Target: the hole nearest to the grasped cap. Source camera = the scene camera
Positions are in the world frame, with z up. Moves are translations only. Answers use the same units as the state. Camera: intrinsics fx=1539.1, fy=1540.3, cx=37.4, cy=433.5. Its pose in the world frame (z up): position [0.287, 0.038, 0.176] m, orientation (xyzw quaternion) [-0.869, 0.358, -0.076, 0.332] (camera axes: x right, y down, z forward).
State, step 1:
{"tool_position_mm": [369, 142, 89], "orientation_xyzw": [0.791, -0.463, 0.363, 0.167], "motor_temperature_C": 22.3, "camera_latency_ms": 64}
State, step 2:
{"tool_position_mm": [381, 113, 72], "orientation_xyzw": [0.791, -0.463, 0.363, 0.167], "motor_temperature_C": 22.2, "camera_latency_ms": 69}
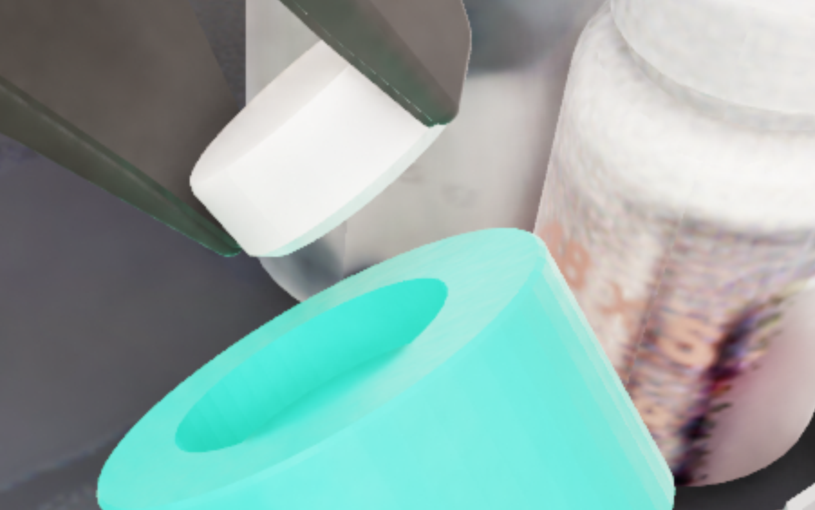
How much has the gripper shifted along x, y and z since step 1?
[12, -29, -17]
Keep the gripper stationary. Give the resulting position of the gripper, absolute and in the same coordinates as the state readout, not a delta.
[381, 113, 72]
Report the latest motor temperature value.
22.2 C
